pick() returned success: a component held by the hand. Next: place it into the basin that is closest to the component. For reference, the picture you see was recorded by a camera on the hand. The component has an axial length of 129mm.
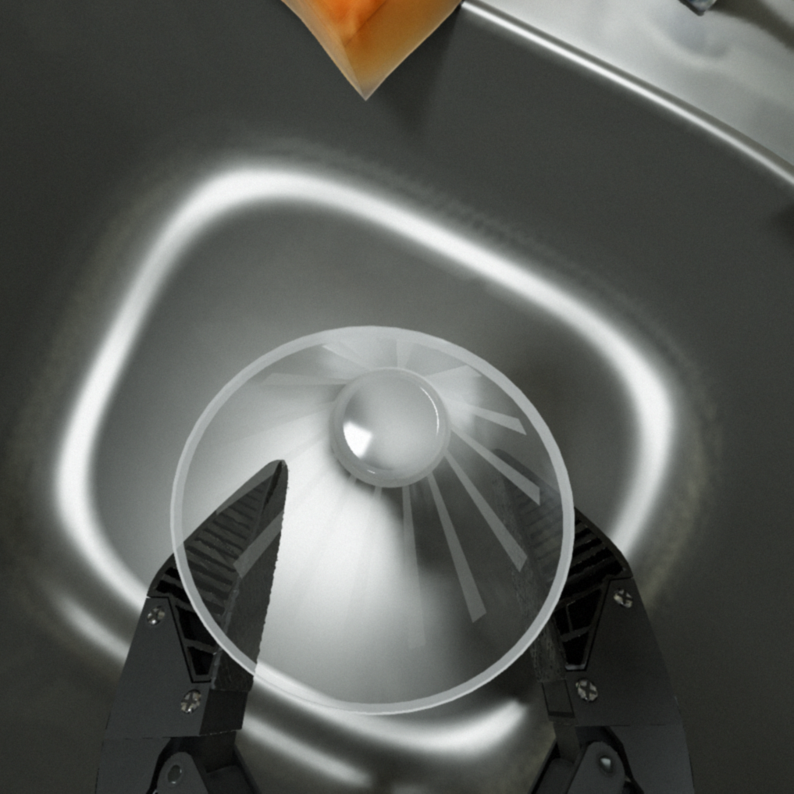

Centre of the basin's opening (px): (346, 474)
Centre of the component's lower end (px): (390, 424)
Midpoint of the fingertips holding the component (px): (386, 434)
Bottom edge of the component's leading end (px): (390, 476)
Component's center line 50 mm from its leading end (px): (386, 445)
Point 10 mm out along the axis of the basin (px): (343, 479)
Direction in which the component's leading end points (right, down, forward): [0.03, -0.10, 0.99]
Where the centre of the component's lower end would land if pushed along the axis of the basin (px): (390, 423)
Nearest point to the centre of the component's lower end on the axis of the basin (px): (344, 477)
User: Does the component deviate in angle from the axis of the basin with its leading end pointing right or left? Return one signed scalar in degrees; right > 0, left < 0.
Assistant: -0.8
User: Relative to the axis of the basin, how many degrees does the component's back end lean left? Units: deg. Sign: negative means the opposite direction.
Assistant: -0.8
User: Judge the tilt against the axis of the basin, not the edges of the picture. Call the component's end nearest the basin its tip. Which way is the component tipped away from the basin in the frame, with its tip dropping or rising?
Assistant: rising
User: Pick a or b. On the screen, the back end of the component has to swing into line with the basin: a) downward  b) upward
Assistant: b
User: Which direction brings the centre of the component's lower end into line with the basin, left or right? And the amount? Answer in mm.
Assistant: Left, 26.2 mm
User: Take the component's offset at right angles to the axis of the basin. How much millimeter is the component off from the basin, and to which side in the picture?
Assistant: 26.2 mm to the right
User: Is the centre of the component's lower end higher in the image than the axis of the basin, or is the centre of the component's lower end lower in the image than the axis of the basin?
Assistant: Higher
